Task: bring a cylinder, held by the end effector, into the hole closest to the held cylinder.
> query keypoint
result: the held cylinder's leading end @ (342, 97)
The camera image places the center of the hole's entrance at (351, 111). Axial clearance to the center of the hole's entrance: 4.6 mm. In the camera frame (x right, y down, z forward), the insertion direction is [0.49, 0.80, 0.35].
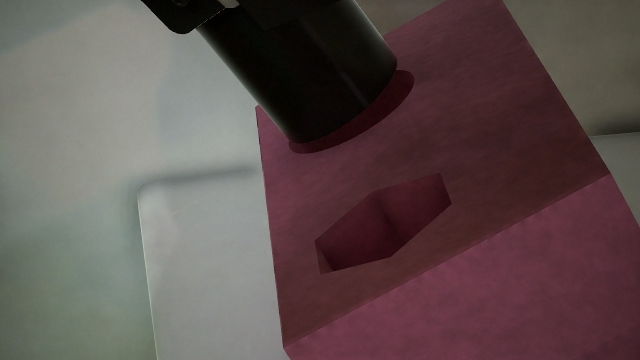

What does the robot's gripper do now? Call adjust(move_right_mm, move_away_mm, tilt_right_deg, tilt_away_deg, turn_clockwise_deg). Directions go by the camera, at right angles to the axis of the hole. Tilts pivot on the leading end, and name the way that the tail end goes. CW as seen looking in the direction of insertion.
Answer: adjust(0.2, -0.5, 7, 2, 0)
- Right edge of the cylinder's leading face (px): (396, 56)
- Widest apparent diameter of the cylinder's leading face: 137 px
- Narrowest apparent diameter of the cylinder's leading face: 47 px
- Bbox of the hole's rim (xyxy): [288, 70, 414, 153]
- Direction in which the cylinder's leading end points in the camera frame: [0.59, 0.72, 0.37]
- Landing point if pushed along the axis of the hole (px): (349, 111)
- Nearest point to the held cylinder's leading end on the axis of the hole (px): (343, 97)
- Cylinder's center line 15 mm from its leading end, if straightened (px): (315, 53)
